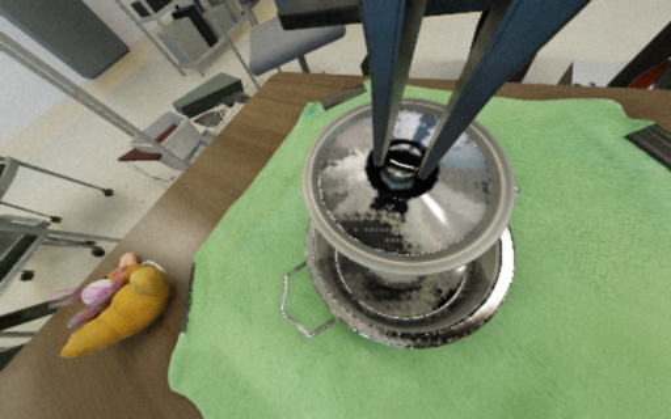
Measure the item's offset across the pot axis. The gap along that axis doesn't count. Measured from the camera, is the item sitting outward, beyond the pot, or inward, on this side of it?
Outward
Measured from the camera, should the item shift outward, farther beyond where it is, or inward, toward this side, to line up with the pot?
Inward
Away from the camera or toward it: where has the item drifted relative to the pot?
Away from it
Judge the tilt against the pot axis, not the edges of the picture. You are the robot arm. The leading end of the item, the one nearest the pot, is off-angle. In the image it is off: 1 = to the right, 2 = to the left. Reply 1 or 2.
2
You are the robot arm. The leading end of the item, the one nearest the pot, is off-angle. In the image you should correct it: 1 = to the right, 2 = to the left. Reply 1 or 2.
1
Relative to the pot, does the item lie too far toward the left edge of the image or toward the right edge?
It lies too far toward the right edge.
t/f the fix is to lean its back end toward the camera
false
